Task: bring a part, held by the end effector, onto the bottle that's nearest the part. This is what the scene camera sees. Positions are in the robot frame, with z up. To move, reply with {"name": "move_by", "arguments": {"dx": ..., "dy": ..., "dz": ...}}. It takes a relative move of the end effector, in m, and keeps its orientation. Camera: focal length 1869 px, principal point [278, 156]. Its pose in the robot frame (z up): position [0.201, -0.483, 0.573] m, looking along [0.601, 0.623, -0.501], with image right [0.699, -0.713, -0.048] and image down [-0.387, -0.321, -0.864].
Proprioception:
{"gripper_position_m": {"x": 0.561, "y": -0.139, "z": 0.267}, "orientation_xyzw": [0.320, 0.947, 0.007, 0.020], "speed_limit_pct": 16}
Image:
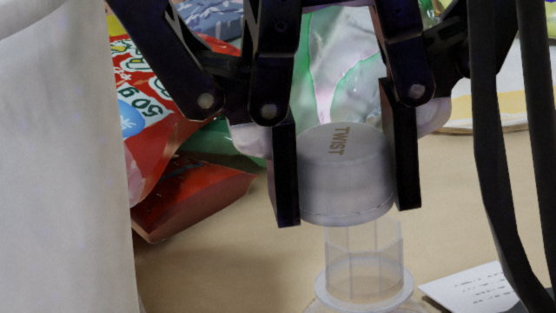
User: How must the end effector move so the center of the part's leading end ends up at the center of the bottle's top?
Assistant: {"name": "move_by", "arguments": {"dx": 0.007, "dy": -0.001, "dz": -0.014}}
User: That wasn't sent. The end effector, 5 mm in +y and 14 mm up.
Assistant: {"name": "move_by", "arguments": {"dx": 0.000, "dy": 0.005, "dz": 0.014}}
